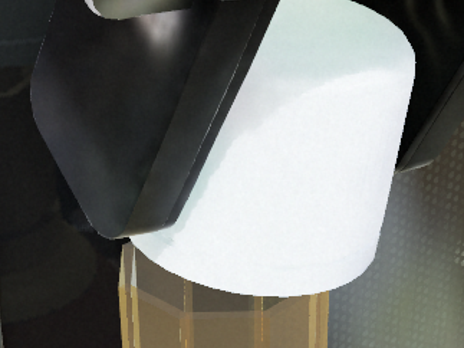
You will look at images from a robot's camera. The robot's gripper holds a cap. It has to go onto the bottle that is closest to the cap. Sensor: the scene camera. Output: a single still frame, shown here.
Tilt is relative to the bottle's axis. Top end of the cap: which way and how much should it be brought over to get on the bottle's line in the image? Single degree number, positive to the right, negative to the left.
-8°

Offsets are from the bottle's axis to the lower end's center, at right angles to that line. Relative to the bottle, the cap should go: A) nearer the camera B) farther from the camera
A

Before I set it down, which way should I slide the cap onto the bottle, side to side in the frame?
Left

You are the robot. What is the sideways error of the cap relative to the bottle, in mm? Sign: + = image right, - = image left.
+3.1 mm
